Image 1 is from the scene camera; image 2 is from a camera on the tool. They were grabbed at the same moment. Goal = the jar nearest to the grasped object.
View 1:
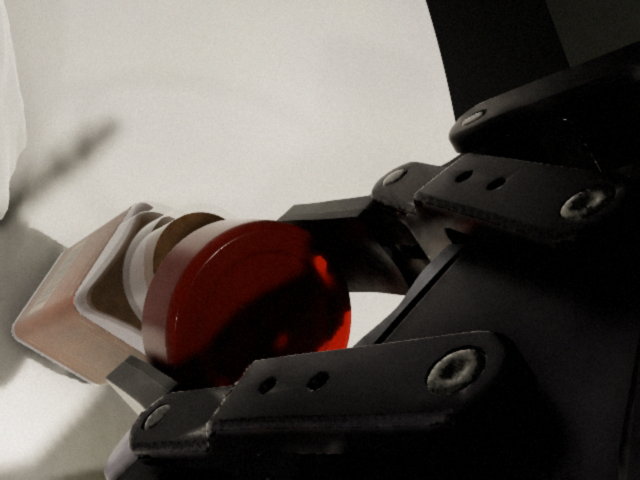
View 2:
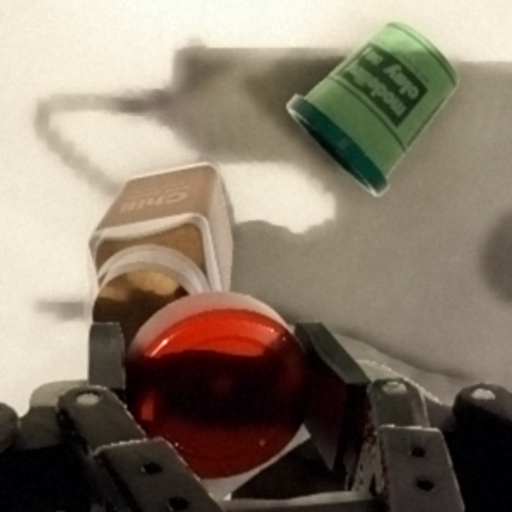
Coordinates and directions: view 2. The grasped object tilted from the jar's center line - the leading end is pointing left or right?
left
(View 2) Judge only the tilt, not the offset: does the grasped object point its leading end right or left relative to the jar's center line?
left
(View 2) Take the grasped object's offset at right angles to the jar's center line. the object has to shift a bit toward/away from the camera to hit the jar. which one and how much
away, 8 mm
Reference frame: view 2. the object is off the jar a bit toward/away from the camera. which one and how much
toward, 8 mm
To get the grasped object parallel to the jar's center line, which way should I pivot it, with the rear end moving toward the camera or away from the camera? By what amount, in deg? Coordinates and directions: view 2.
away, 11°
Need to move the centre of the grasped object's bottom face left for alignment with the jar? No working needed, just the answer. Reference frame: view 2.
yes
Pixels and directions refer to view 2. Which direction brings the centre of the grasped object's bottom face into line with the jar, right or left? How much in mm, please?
left, 21 mm
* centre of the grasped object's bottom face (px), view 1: (236, 316)
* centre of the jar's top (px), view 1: (207, 267)
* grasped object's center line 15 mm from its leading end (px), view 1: (269, 326)
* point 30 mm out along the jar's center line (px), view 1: (264, 245)
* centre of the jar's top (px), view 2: (144, 319)
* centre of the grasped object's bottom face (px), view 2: (211, 375)
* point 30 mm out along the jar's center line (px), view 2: (127, 370)
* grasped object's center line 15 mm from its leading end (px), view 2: (222, 401)
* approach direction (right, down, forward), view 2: [0.23, -0.34, 0.91]
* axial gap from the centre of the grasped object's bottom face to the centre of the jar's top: 36 mm
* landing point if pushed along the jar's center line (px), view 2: (219, 311)
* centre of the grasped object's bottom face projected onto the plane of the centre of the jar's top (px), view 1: (166, 335)
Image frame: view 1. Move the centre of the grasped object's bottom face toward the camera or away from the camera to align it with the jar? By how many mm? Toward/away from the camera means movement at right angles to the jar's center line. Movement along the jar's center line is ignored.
away, 18 mm
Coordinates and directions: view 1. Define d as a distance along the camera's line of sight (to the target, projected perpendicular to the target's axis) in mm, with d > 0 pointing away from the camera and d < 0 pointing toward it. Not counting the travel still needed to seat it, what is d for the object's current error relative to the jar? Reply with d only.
-18
